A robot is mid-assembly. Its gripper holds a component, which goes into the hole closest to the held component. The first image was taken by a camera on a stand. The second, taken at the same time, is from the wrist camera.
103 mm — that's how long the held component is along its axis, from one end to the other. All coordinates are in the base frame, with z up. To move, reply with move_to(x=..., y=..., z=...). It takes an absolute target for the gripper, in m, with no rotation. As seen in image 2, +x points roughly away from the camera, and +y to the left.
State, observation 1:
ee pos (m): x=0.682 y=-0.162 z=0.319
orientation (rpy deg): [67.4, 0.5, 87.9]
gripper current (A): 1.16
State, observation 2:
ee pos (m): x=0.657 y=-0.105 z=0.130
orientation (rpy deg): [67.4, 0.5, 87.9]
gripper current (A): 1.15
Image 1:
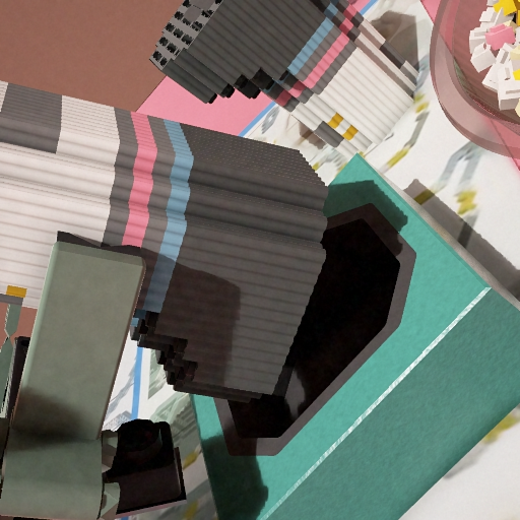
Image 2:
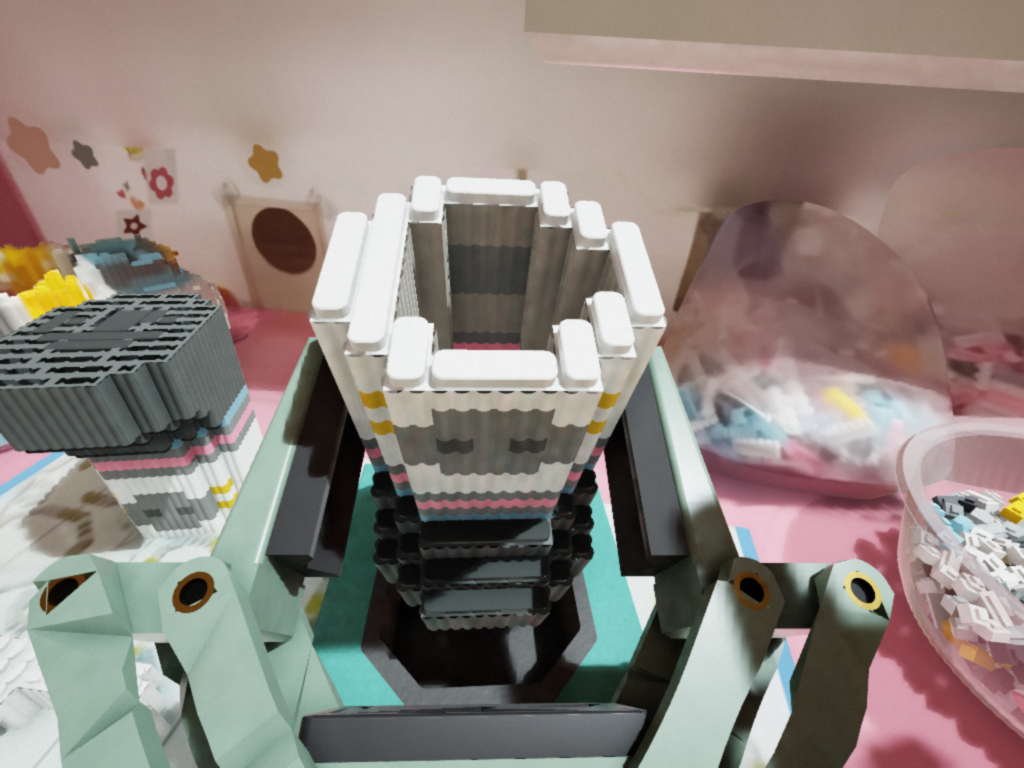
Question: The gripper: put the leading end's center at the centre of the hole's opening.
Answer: move_to(x=0.648, y=-0.104, z=0.108)
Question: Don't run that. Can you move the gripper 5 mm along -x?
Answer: move_to(x=0.652, y=-0.105, z=0.130)
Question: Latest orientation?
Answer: [67.4, 0.5, 87.9]
